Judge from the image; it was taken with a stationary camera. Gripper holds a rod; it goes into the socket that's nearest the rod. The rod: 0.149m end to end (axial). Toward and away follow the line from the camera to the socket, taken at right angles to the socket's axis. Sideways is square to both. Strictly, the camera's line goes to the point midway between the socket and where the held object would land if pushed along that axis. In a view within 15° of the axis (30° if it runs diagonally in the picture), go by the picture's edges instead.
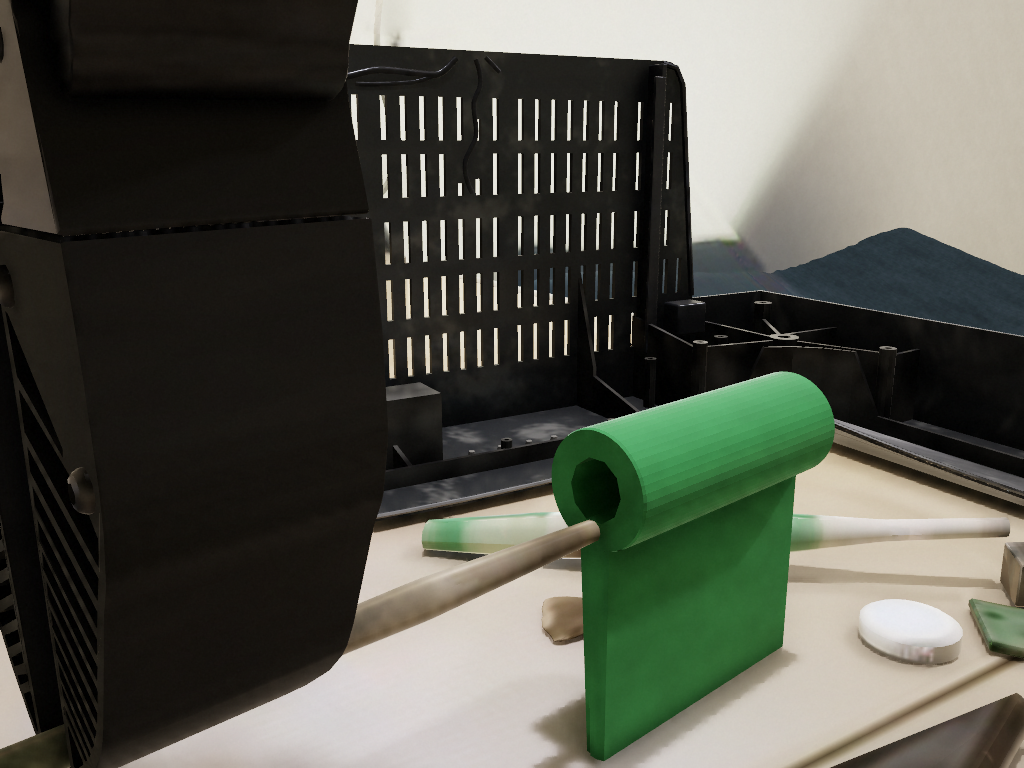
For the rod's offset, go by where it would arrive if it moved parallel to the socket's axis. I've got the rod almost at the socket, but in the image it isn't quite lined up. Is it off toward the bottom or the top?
bottom
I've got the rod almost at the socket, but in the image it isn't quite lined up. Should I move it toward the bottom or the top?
top
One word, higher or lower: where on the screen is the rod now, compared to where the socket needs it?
lower
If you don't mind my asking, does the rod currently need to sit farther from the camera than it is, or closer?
closer
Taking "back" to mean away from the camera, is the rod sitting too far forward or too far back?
too far back
